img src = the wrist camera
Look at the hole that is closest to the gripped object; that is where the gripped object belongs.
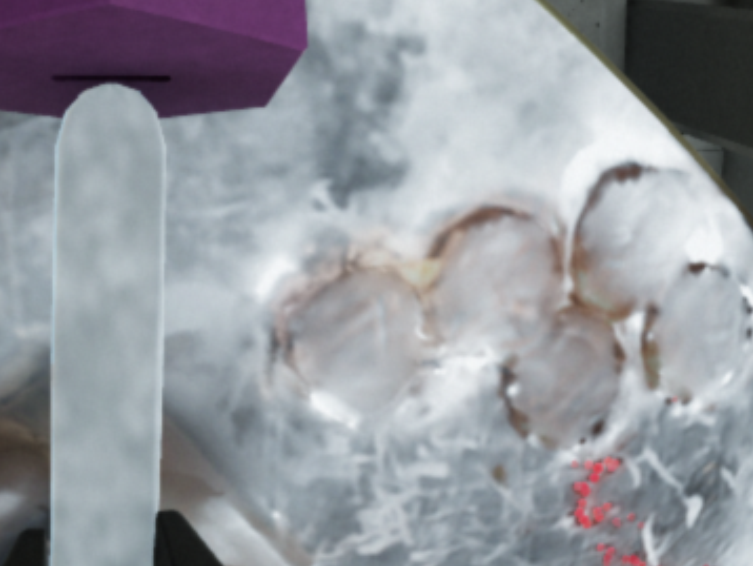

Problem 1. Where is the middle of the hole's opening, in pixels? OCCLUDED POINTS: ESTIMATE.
x=111, y=78
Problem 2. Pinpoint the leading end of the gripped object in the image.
x=111, y=85
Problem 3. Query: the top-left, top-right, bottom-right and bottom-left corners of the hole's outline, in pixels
x=49, y=75, x=172, y=75, x=171, y=81, x=51, y=81
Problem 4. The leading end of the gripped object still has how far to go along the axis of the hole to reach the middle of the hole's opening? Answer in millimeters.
0.4 mm
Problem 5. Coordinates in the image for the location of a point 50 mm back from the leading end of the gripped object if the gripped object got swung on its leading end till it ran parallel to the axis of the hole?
x=109, y=436
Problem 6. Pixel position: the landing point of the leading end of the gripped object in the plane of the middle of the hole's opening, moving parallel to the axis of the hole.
x=111, y=82
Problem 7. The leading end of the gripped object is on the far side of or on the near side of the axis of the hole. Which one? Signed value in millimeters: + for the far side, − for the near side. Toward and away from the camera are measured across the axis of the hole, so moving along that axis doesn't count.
2.2
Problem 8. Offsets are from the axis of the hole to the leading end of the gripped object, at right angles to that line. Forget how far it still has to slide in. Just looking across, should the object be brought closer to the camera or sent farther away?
closer
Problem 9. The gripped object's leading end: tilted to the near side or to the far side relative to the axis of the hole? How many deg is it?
0°
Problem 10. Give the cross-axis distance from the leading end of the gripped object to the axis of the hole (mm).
2.2 mm
